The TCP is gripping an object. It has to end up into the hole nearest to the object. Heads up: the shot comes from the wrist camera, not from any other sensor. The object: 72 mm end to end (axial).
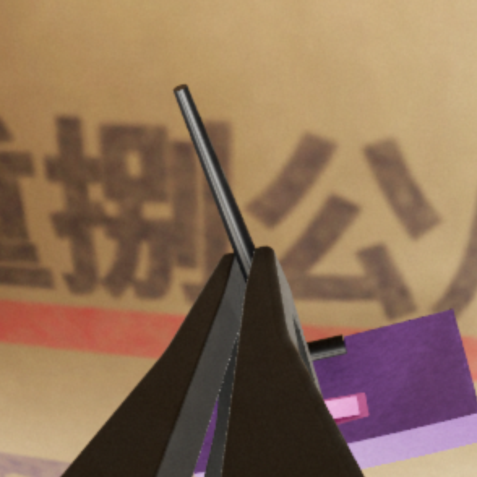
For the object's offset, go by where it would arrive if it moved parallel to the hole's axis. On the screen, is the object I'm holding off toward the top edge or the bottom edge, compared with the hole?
top
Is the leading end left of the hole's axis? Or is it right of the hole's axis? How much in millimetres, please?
right, 3 mm
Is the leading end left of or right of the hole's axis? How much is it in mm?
right, 3 mm
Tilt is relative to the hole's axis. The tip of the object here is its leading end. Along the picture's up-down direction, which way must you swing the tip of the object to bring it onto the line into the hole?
Upward
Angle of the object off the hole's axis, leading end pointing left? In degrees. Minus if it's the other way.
1
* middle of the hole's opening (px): (304, 418)
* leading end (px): (289, 363)
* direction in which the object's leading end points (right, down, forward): [0.30, 0.74, 0.61]
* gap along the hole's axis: 25 mm
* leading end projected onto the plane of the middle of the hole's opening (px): (314, 403)
